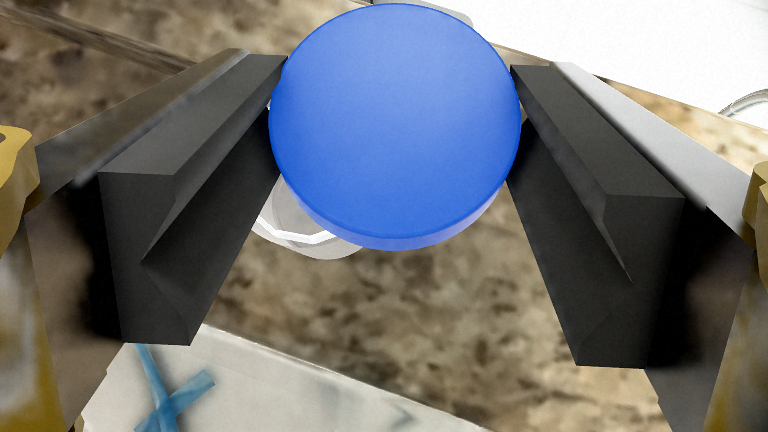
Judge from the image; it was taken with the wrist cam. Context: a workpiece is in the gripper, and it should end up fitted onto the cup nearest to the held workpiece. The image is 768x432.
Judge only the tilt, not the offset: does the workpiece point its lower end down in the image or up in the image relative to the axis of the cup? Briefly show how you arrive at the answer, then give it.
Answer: Lower end at [394, 135]
10 mm back along its center line: [394, 114]
If it were straight, that would be at [393, 119]
The difference has a component of 4.5 px up in the image
At about 5.38 px/mm, that's 4.5 / 5.38 = 0.8 mm
Its top leans asin(0.8 / 10) = 5° that way, so its lower end points down in the image
Answer: down
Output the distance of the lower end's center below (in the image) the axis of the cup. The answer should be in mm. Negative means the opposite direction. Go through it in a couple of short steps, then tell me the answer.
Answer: Lower end at [394, 135], cup at [305, 166]
Gap along the axis ≈ 47.3 mm
Pushed straight on, it lands at [396, 186]
Its miss has a component of 19.6 px down in the image
Scale that way ≈ 3.68 px/mm
Offset = 19.6 / 3.68 = 5.3 mm
Answer: +5.3
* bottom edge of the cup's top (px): [304, 240]
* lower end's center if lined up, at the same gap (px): [270, 109]
